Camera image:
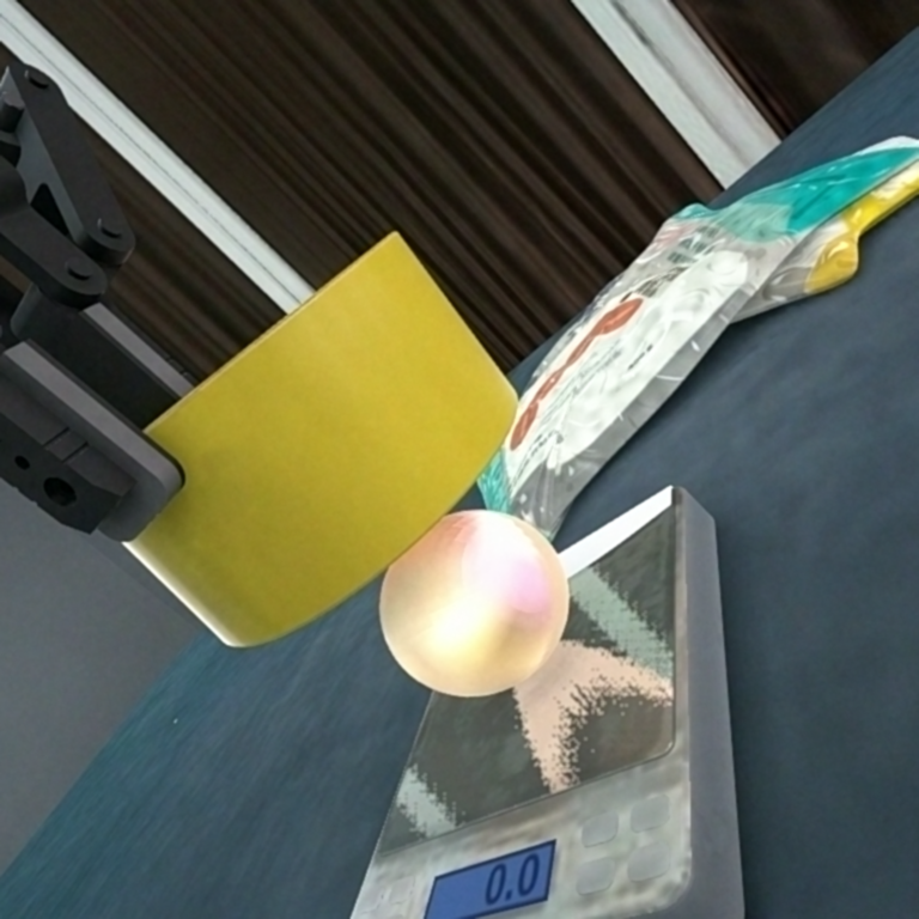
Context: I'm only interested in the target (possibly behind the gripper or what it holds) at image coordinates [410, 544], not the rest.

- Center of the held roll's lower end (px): x=367, y=504
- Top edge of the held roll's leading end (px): x=502, y=386
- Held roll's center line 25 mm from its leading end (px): x=308, y=435
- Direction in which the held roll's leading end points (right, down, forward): [0.60, 0.75, 0.29]
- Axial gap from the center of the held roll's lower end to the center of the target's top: 14.9 mm
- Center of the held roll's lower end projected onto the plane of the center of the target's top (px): x=407, y=539
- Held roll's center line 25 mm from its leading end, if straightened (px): x=299, y=442

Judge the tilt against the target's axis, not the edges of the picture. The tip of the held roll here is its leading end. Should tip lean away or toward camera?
toward

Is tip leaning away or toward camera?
away

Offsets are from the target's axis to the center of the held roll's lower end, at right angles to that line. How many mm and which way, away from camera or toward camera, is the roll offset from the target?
7.2 mm away from the camera.

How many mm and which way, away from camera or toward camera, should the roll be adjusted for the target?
7.2 mm toward the camera.
